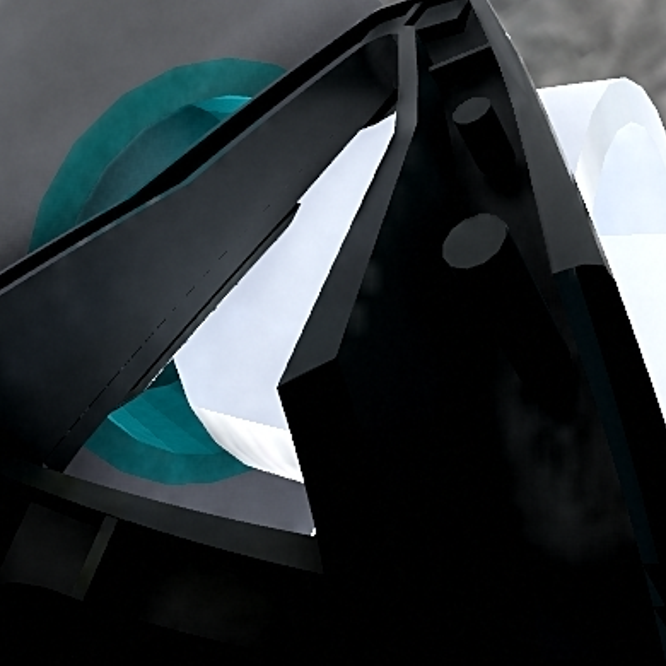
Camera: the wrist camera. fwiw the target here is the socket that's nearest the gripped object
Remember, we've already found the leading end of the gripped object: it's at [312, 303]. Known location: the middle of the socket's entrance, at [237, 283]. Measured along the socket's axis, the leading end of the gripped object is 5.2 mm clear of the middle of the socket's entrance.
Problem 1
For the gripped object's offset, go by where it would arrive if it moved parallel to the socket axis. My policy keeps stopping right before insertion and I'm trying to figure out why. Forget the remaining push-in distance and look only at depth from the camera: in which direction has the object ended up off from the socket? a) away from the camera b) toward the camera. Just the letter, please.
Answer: a
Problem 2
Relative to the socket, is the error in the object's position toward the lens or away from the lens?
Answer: Away from the lens
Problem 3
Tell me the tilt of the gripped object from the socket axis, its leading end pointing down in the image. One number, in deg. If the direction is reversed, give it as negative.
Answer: 12.2
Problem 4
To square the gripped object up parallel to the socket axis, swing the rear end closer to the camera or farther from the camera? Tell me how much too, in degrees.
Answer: 1.6 deg closer
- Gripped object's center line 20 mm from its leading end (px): [447, 310]
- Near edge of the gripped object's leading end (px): [175, 248]
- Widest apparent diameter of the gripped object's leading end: 344 px
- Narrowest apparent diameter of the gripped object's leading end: 242 px
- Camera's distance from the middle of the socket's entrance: 8.2 cm
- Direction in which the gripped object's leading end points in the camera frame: [-0.81, 0.03, 0.59]
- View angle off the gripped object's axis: 46.7 deg
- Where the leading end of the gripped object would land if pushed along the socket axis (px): [286, 294]
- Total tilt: 12.4 deg
